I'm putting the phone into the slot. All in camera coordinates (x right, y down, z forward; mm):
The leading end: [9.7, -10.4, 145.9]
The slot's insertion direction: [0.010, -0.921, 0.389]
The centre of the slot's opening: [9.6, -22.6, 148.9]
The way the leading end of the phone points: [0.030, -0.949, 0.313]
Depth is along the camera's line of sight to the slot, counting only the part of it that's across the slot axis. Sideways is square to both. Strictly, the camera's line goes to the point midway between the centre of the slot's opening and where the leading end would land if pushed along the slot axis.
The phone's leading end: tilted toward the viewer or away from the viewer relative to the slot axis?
Toward

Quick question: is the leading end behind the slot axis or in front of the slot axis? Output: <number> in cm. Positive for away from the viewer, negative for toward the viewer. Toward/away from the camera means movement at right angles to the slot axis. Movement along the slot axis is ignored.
0.20

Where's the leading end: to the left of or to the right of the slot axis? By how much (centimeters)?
0.00 cm

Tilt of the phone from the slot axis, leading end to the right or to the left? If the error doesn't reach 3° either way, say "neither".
neither
